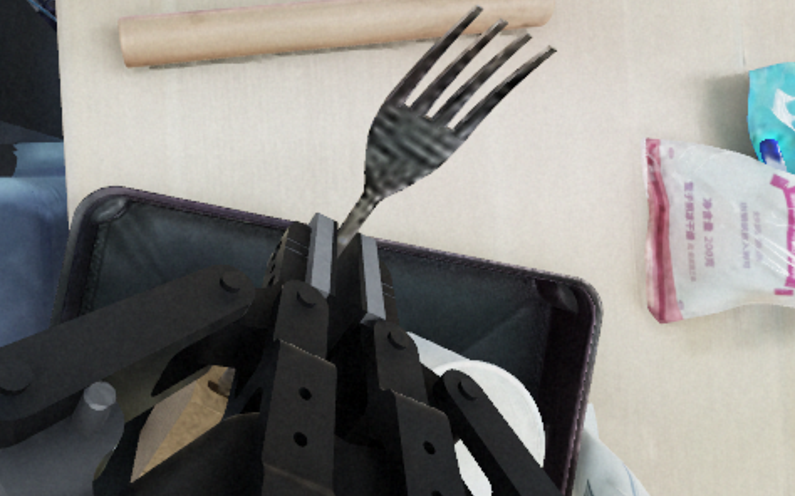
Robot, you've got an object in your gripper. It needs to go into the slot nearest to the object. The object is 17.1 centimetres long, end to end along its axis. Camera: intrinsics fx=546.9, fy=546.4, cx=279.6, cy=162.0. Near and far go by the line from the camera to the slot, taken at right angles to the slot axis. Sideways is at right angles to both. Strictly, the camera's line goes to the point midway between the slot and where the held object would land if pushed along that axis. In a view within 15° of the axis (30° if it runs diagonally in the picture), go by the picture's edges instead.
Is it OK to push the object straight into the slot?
Not yet. Tilt the object's back end 12° farther from the camera, pivoting on its leading end. Move the object 1.7 mm left and 1.9 mm farther from the camera. Then slide it straight in.

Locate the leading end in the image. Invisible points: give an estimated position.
(224, 393)

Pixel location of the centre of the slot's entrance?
(220, 390)

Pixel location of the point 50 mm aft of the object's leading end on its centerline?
(278, 322)

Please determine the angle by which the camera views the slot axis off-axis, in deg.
47°

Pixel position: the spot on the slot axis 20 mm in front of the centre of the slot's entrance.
(244, 357)

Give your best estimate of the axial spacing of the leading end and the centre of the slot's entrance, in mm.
2.0 mm

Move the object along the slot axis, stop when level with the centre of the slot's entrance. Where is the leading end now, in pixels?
(222, 396)

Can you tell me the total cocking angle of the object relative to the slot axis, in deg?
12°
